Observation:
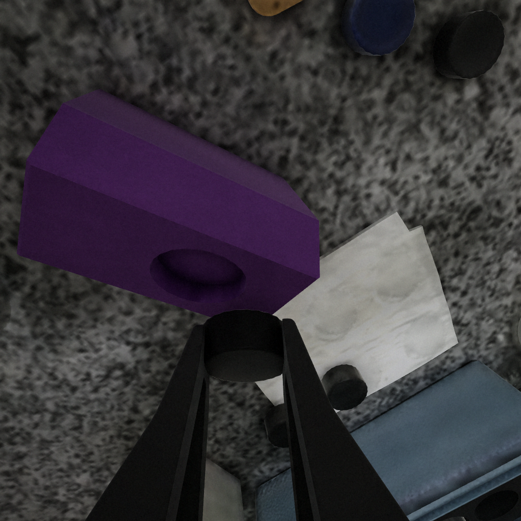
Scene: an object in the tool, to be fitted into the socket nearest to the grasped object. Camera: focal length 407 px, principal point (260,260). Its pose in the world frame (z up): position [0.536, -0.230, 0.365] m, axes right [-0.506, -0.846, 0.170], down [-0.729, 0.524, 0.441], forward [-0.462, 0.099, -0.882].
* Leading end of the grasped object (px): (244,328)
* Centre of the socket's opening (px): (198,278)
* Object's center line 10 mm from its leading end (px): (244,358)
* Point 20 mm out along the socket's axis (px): (187,334)
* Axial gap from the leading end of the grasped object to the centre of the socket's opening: 13 mm
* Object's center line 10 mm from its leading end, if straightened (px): (240,358)
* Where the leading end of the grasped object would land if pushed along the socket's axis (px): (247,295)
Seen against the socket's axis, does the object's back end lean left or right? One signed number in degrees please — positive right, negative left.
6.7
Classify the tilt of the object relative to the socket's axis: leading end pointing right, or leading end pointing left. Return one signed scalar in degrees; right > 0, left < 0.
-6.7
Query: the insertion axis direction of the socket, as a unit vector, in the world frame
[0.27, -0.42, -0.87]
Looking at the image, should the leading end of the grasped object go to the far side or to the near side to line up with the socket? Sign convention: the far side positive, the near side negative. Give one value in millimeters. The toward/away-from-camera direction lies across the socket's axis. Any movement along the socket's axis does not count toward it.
-6
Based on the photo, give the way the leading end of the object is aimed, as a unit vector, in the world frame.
[0.32, -0.32, -0.89]
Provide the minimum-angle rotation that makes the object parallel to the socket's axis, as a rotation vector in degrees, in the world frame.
[-6, 2, -3]
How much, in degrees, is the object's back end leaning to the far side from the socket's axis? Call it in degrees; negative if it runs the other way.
-1.4
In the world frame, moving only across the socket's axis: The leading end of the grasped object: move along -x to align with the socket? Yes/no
No
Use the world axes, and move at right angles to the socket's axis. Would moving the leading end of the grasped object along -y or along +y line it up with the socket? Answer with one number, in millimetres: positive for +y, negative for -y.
10
